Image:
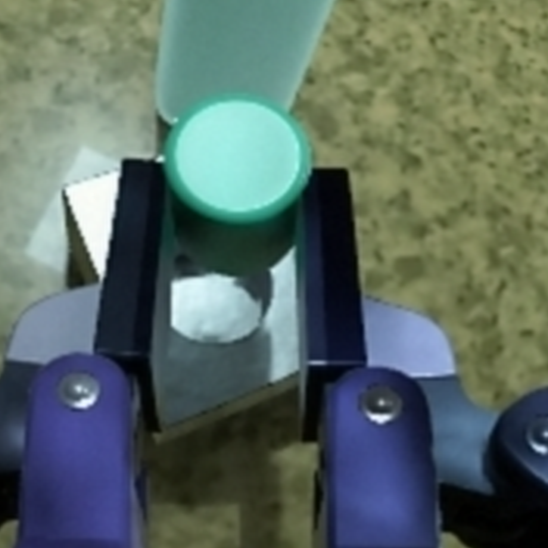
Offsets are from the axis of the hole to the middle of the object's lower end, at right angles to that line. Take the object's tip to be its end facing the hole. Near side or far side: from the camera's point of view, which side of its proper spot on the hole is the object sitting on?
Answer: Far side
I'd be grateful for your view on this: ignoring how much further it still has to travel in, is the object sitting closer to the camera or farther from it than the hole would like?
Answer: farther
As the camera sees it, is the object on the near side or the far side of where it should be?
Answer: the far side
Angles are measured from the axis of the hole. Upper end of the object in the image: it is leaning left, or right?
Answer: left
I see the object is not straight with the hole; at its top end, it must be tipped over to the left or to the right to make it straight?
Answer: It must be tipped to the right.
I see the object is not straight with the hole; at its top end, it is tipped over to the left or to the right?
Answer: It is tipped to the left.
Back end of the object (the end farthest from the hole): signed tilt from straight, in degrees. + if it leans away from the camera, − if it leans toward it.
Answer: -2°
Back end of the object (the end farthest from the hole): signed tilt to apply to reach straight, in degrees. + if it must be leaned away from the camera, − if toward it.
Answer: 2°
